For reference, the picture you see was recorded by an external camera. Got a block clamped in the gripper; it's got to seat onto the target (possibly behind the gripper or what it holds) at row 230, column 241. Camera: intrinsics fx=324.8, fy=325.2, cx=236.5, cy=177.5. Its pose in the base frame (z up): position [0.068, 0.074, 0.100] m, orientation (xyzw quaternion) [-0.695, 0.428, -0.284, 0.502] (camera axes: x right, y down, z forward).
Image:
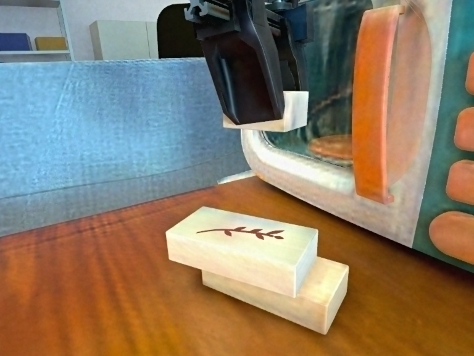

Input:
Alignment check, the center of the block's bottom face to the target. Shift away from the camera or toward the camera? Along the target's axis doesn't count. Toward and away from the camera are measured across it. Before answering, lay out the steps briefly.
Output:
Bottom at (266, 126), target at (241, 230)
Gap along the axis ≈ 41.5 mm
Pushed straight on, it lands at (266, 207)
Its miss has a component of 22.8 px away from the camera
Scale that way ≈ 0.94 px/mm
Offset = 22.8 / 0.94 = 24.3 mm
Answer: Toward

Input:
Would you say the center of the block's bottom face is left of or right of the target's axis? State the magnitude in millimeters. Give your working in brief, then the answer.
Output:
Bottom at (266, 126), target at (241, 230)
Gap along the axis ≈ 41.5 mm
Pushed straight on, it lands at (266, 207)
Its miss has a component of 25.8 px right
Scale that way ≈ 2.09 px/mm
Offset = 25.8 / 2.09 = 12.3 mm
Answer: 12.3 mm right

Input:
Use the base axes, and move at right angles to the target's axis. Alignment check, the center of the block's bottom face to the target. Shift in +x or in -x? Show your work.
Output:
Move right ≈ -12.4 mm, along [0.43, -0.90, 0.00]
Move away from the camera ≈ -24.3 mm, along [0.90, 0.43, 0.00]
x: -12.4 × 0.43 + -24.3 × 0.9 = -27.2 mm
Answer: -x

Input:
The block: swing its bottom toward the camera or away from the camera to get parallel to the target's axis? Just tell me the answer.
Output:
Away

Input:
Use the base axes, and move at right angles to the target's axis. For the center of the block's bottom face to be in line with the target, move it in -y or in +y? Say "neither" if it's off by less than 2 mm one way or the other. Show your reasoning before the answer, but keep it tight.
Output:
Move right ≈ -12.4 mm, along [0.43, -0.90, 0.00]
Move away from the camera ≈ -24.3 mm, along [0.90, 0.43, 0.00]
y: -12.4 × -0.9 + -24.3 × 0.43 = 0.7 mm
Answer: neither

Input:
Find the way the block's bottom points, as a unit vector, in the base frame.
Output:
[-0.07, 0.01, -1.00]

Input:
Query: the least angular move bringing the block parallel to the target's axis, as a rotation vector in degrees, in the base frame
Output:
[0, -4, 0]

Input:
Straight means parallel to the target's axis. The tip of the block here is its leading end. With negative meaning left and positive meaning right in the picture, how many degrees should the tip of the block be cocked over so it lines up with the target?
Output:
2°

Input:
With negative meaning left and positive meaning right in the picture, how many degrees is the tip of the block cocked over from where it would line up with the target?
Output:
-2°

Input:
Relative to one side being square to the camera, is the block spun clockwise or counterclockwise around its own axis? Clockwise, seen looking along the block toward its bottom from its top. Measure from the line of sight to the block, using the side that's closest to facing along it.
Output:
Clockwise

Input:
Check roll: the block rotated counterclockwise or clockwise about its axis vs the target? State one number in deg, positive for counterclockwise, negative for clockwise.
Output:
-2

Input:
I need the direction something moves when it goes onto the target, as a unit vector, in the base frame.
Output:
[0.00, 0.00, -1.00]

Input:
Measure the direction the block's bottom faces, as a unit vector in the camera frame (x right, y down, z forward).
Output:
[0.00, 0.96, 0.28]
